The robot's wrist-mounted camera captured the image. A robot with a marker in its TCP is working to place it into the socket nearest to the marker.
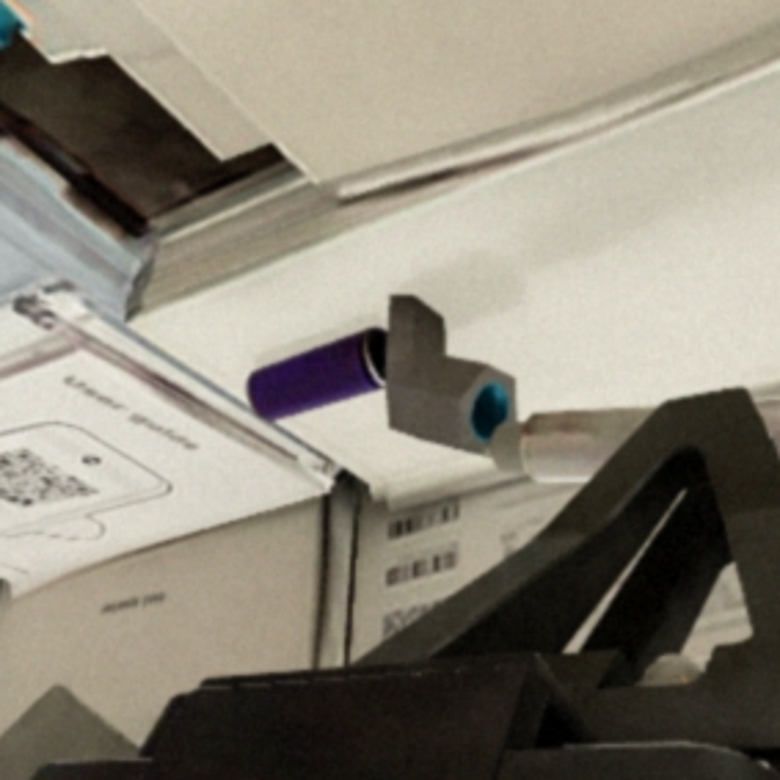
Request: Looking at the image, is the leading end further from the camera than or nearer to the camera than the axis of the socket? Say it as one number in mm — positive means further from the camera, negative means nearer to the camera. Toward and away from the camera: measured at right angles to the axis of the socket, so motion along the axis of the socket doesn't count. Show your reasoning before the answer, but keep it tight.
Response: Leading end at (484, 448), socket at (490, 411)
Gap along the axis ≈ 2.5 mm
Pushed straight in, it lands at (474, 445)
Its miss has a component of 7.7 px nearer to the camera
Scale that way ≈ 3.35 px/mm
Offset = 7.7 / 3.35 = 2.3 mm
=> -2.3
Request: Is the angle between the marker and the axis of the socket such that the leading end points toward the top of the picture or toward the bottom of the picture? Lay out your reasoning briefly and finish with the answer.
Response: Leading end at (484, 448)
50 mm back along its center line: (731, 440)
If it were straight, that would be at (727, 510)
The difference has a component of 69.0 px toward the top of the picture
At about 6.39 px/mm, that's 69.0 / 6.39 = 10.8 mm
Its back end leans asin(10.8 / 50) = 12° that way, so its leading end points toward the bottom of the picture
=> Down
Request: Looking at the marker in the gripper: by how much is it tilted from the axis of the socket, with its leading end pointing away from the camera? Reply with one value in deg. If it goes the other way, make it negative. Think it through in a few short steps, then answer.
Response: If it were straight, the marker would be seen about 52° from end-on
It's seen about 50° from end-on
Its back end leans 52 - 50 = 2° nearer to the camera, so its leading end points further from the camera
=> +2
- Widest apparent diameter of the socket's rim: 56 px
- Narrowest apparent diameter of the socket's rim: 35 px
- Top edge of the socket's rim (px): (496, 384)
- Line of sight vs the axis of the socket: 52°
